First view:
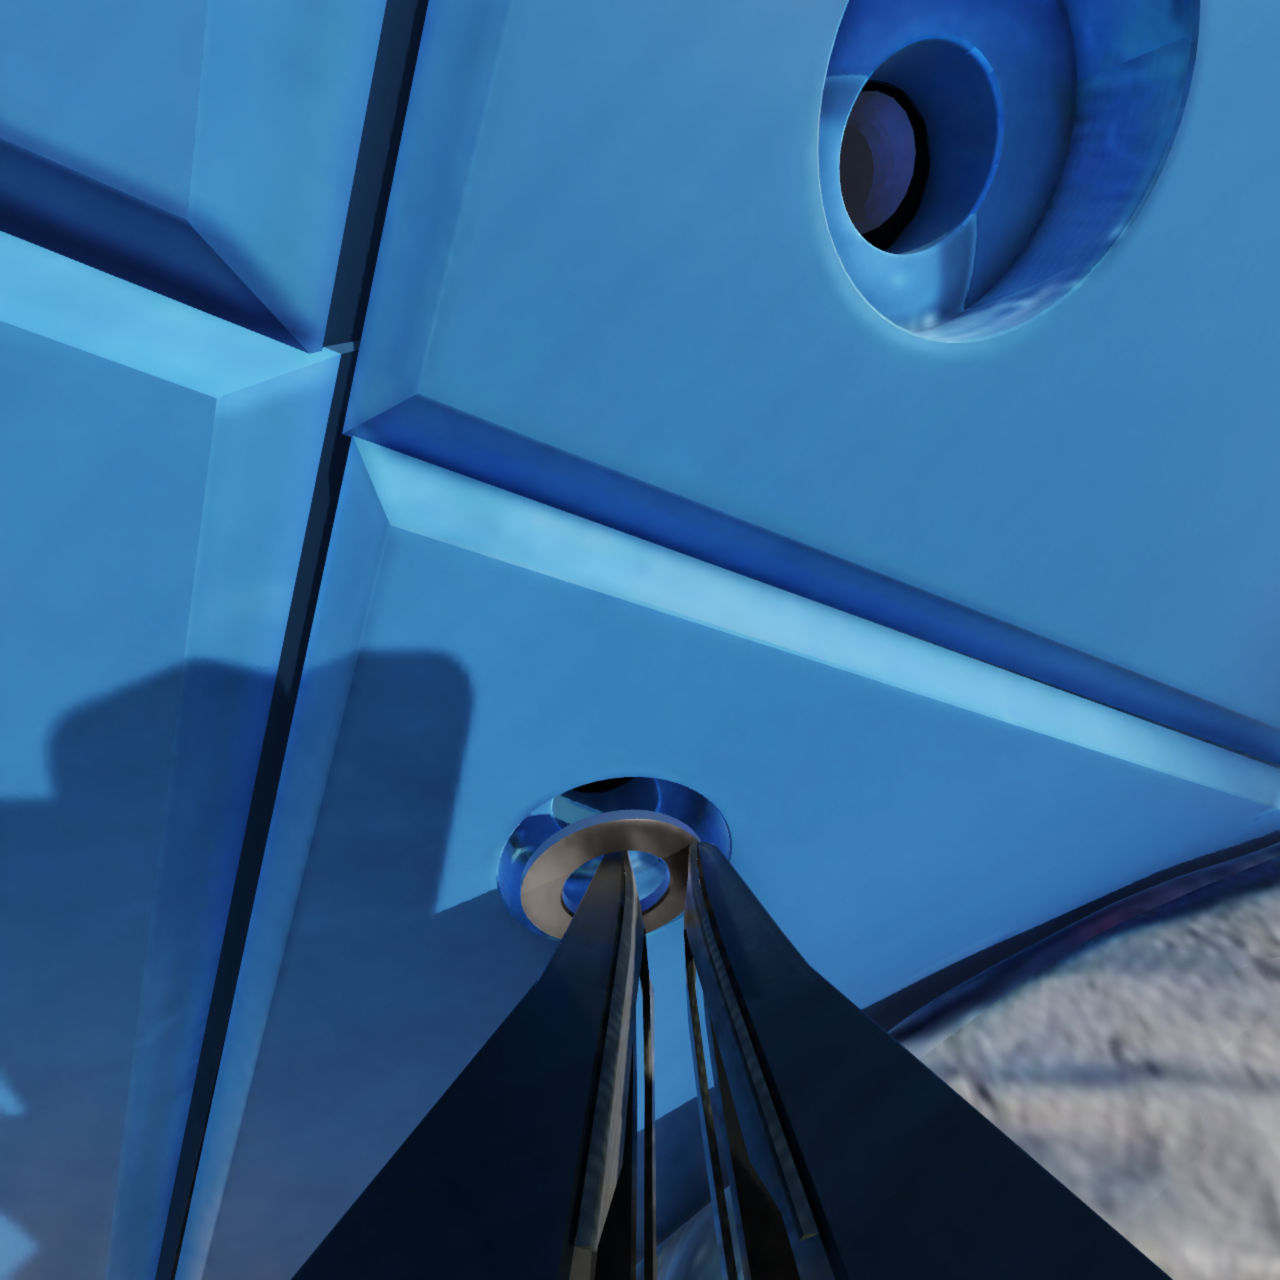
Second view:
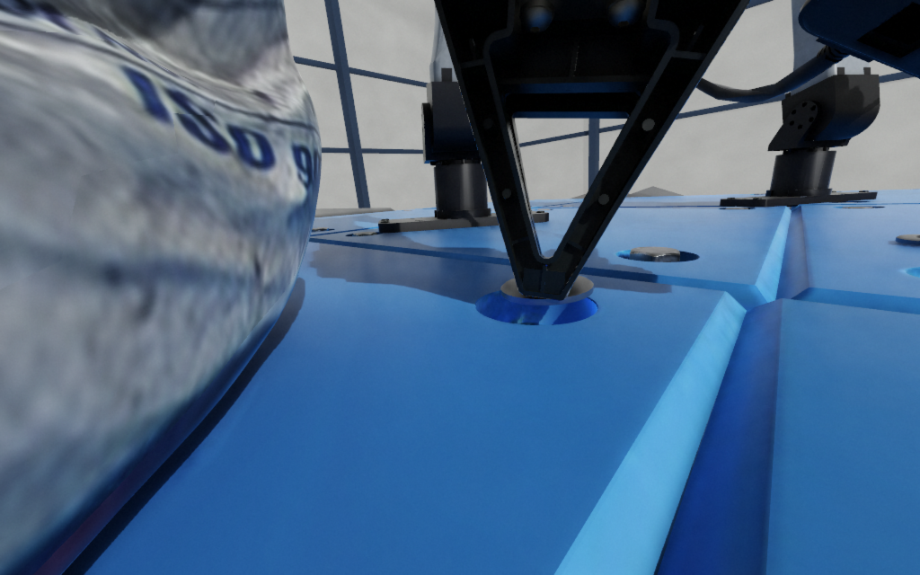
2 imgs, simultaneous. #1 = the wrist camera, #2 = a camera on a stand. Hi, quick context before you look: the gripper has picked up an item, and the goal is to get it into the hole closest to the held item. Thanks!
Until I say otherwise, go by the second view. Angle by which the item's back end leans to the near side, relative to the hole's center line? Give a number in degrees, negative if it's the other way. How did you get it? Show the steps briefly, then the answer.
Leading end at [545, 291]
10 mm back along its center line: [544, 262]
If it were straight, that would be at [546, 262]
The difference has a component of 0.1 px to the near side
At about 0.6 px/mm, that's 0.1 / 0.6 = 0.2 mm
Its back end leans asin(0.2 / 10) = 1° that way, so its leading end points to the far side
Answer: 1

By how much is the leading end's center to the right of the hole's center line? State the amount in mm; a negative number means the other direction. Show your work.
Leading end at [545, 291], hole at [534, 303]
Gap along the axis ≈ 4.2 mm
Pushed straight in, it lands at [545, 303]
Its miss has a component of 11.1 px right
Scale that way ≈ 3.02 px/mm
Offset = 11.1 / 3.02 = 3.7 mm
Answer: 3.7

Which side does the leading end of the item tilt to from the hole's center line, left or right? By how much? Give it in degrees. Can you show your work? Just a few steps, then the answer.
Leading end at [545, 291]
10 mm back along its center line: [544, 262]
If it were straight, that would be at [546, 262]
The difference has a component of 1.7 px left
At about 3.13 px/mm, that's 1.7 / 3.13 = 0.5 mm
Its back end leans asin(0.5 / 10) = 3° that way, so its leading end points right
Answer: 3 degrees right
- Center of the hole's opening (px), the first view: [618, 868]
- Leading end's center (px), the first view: [614, 874]
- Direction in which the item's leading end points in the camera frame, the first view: [-0.19, -0.52, 0.83]
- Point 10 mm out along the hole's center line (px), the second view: [534, 274]
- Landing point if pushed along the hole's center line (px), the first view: [611, 854]

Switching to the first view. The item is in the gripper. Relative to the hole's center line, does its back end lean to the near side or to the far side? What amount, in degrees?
3 degrees to the far side
